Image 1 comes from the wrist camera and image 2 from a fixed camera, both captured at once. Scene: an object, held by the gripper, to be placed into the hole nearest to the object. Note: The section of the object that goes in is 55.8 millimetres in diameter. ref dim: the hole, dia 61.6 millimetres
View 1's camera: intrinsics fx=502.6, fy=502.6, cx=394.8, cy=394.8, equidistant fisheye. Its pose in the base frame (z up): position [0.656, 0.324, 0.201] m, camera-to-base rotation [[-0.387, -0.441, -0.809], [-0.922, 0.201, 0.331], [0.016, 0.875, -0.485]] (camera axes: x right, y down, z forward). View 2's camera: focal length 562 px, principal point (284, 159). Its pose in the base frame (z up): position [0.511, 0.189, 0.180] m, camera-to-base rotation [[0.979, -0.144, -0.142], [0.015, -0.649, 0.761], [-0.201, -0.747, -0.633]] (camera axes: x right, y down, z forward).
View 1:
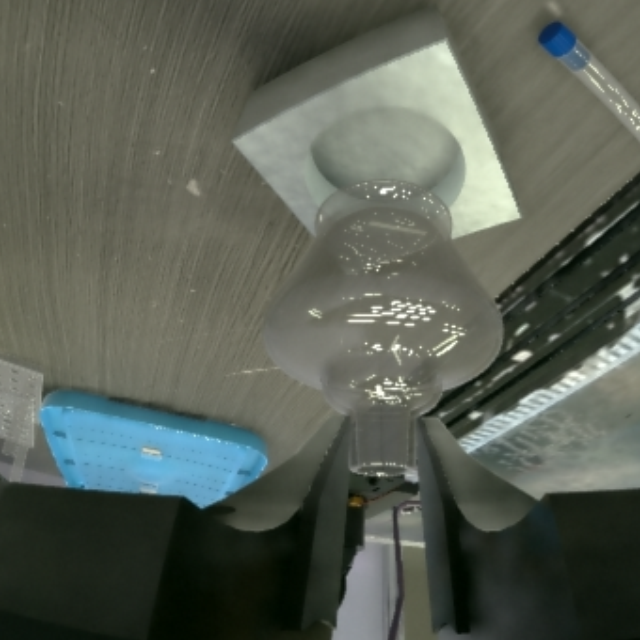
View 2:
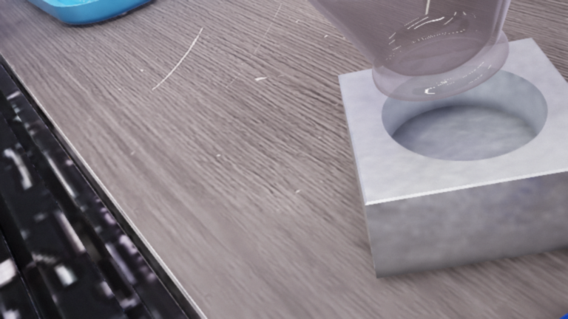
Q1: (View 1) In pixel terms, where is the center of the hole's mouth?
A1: (385, 174)

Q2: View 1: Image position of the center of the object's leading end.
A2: (383, 222)

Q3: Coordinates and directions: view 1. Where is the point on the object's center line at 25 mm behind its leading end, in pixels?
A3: (382, 279)

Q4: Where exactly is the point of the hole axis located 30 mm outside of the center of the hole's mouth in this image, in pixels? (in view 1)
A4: (385, 225)

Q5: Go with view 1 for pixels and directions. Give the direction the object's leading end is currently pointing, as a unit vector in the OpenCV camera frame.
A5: [0.00, -0.95, 0.32]

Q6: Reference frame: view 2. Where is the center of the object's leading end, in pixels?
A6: (439, 65)

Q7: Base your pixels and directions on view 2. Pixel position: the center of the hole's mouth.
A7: (461, 108)

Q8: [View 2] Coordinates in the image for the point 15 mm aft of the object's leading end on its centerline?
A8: (430, 29)

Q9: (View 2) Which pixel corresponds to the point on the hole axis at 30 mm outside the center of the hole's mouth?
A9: (461, 41)

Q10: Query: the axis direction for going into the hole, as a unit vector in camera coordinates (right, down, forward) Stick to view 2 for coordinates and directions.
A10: [0.20, 0.75, 0.63]

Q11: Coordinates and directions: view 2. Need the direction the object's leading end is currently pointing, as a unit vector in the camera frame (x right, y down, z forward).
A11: [0.35, 0.77, 0.54]

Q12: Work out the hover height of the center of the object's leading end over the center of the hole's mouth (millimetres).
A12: 19.0 mm

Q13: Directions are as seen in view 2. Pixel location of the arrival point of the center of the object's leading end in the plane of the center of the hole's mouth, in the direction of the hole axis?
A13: (440, 106)

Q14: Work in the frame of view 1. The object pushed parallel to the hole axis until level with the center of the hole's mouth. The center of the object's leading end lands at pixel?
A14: (383, 191)

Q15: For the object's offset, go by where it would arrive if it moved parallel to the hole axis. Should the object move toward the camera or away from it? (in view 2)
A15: toward

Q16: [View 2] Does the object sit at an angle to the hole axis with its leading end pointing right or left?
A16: Right

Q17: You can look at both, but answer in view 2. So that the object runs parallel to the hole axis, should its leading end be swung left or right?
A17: Left

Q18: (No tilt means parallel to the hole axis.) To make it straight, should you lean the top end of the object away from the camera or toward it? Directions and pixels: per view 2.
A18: toward

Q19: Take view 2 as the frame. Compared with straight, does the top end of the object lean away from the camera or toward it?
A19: away

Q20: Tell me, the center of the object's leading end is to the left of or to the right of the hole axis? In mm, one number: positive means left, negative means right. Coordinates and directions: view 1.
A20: 0.5
